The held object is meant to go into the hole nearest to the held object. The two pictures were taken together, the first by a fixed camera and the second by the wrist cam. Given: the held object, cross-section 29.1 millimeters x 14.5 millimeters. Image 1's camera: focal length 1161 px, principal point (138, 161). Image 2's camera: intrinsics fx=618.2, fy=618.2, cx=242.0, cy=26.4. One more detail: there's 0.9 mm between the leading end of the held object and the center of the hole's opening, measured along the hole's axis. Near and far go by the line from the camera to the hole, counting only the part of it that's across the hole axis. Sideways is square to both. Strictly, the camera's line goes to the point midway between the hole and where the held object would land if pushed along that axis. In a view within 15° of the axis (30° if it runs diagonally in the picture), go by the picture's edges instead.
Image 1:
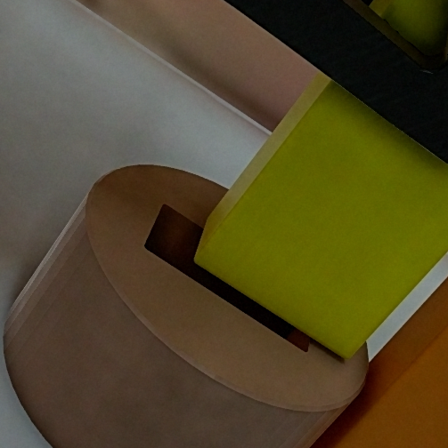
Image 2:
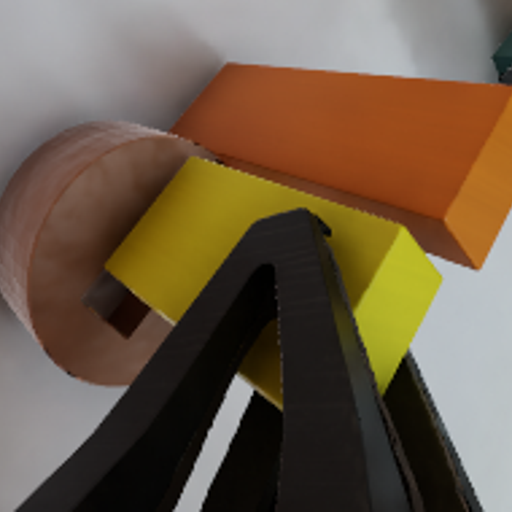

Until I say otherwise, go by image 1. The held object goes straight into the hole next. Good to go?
No. Shift the held object 6.4 mm to the left and 3.6 mm nearer to the camera. Then push it straight in.
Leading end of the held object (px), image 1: (274, 288)
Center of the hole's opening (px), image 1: (233, 275)
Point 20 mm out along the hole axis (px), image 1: (304, 184)
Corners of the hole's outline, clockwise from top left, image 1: (163, 202), (315, 302), (307, 353), (143, 247)
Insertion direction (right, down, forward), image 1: [-0.50, 0.73, 0.46]
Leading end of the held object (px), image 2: (169, 227)
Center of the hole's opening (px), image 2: (152, 259)
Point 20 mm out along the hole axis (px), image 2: (201, 291)
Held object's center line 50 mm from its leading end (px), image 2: (331, 314)
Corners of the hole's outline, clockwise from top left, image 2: (175, 181), (215, 224), (127, 340), (78, 299)
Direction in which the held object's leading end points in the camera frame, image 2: [-0.59, -0.01, 0.81]
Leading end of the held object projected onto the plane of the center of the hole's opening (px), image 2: (167, 226)
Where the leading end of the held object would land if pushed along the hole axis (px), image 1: (271, 292)
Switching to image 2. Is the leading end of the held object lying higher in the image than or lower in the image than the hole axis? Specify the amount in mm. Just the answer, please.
Higher, 7.3 mm
